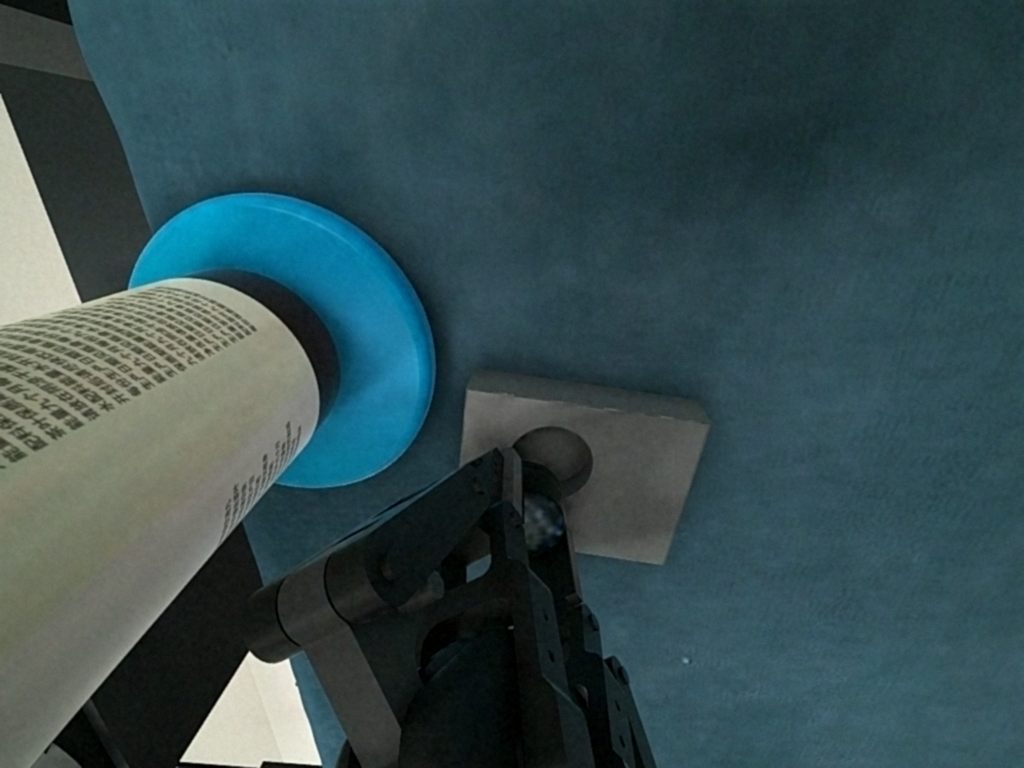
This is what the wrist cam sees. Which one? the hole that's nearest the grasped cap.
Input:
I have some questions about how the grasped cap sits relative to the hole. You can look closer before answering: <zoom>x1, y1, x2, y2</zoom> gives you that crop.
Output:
<zoom>410, 380, 650, 620</zoom>
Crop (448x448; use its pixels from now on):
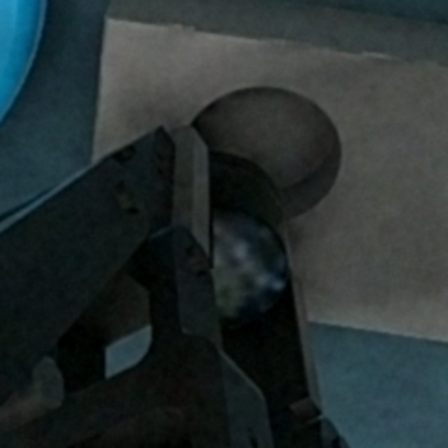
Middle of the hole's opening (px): (259, 157)
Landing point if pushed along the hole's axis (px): (210, 206)
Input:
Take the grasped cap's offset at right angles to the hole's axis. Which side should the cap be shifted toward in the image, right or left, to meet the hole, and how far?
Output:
Right, 9 mm
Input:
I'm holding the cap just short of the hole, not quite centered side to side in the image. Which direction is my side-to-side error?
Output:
Leftward.
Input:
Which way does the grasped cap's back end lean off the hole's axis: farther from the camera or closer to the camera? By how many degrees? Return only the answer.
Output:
Farther, 1°
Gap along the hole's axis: 0.1 cm
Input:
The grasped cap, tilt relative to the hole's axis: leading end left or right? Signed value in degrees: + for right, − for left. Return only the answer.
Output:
-2
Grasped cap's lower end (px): (210, 210)
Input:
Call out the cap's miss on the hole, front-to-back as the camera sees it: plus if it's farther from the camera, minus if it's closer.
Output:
+13 mm
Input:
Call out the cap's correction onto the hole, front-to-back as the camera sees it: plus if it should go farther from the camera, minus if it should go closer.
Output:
-13 mm
